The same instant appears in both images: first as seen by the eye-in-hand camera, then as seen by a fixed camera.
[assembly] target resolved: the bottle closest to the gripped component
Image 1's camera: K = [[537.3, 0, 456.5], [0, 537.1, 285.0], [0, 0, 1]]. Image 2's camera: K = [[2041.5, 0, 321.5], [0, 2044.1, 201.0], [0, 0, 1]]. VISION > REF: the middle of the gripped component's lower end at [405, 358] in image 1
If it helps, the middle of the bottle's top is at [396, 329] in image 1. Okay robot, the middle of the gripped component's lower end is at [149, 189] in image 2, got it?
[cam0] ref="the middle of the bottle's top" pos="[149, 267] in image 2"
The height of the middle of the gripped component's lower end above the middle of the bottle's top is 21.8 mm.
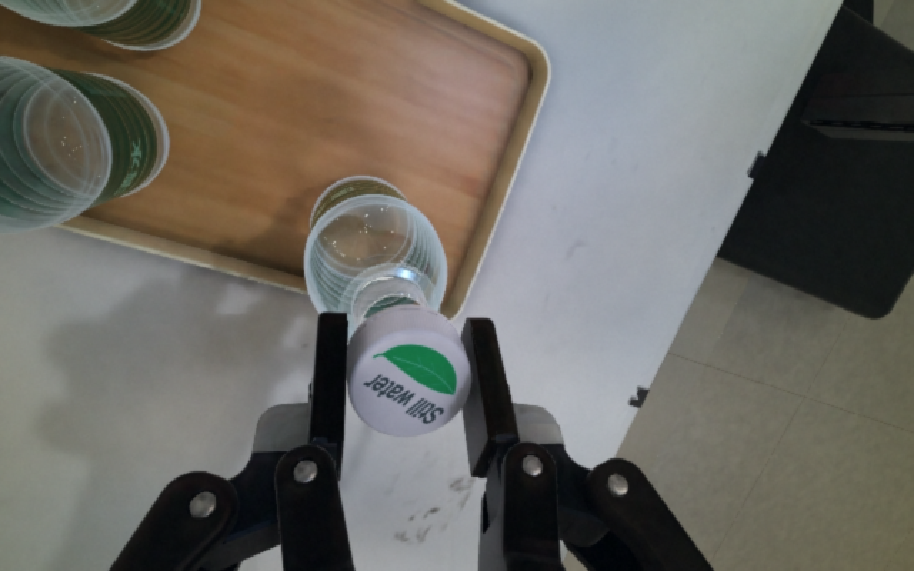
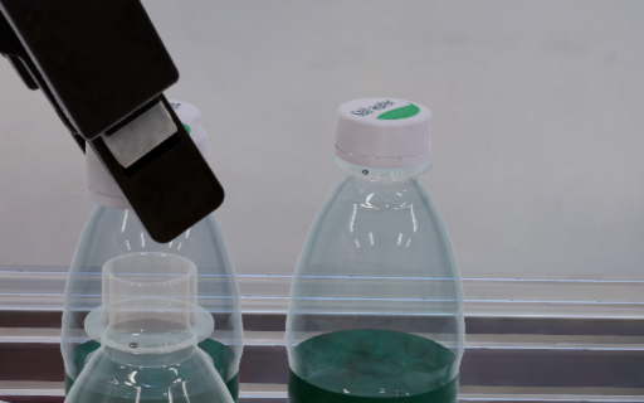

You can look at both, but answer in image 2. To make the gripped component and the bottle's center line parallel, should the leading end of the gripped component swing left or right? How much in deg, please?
Left, 4 degrees

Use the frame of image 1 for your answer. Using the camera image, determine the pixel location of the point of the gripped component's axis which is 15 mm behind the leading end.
[411, 386]

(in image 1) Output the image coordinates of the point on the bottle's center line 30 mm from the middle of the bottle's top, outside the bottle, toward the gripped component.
[409, 371]

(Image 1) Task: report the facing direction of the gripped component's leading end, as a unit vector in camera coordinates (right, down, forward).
[-0.20, -0.35, 0.91]

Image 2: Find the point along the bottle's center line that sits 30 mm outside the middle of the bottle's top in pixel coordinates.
[149, 160]

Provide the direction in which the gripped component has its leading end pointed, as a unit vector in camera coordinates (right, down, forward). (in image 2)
[0.03, 0.94, 0.33]

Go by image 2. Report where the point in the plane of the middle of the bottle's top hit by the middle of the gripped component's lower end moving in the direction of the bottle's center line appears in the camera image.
[149, 267]

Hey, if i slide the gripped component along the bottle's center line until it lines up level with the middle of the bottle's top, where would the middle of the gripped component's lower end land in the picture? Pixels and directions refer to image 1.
[395, 329]

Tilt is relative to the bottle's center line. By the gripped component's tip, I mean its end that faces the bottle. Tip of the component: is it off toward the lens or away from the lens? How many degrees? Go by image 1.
Toward the lens, 3°
